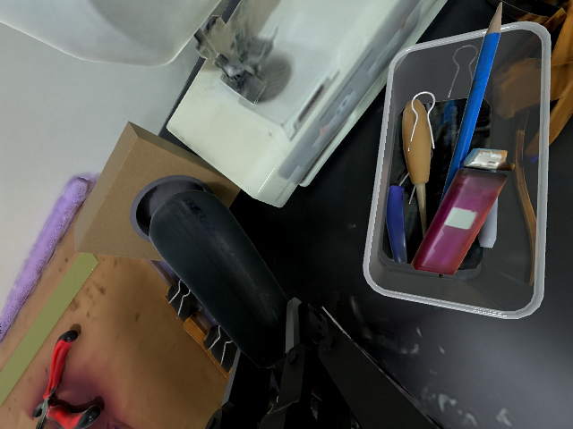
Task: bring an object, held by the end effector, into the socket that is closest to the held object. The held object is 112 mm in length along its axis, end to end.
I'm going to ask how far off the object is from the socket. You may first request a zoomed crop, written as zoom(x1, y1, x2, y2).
zoom(40, 89, 380, 429)
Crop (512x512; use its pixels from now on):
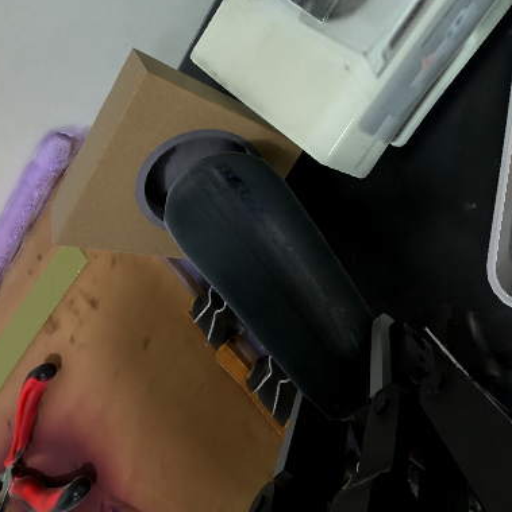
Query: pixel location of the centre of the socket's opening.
(206,185)
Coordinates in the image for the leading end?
(211,182)
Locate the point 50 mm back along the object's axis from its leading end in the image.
(273,265)
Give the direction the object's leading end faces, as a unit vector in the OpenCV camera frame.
[-0.65, -0.70, 0.29]
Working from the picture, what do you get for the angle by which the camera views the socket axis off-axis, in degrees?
35°
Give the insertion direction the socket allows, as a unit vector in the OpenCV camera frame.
[-0.58, -0.52, 0.63]
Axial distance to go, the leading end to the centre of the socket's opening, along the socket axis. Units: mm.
11.4 mm
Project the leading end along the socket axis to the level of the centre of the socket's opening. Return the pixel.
(204,170)
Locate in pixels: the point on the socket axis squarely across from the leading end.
(213,197)
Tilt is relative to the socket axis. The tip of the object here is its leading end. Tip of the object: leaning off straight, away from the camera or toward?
Toward
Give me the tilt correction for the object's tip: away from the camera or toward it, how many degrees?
Away from the camera, 22°
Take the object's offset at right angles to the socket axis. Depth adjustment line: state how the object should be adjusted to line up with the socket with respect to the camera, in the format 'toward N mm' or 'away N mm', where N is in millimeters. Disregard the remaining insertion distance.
away 8.1 mm
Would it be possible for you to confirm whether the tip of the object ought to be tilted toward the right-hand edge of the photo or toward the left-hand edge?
It ought to be tilted toward the right-hand edge.
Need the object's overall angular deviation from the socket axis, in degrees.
23°
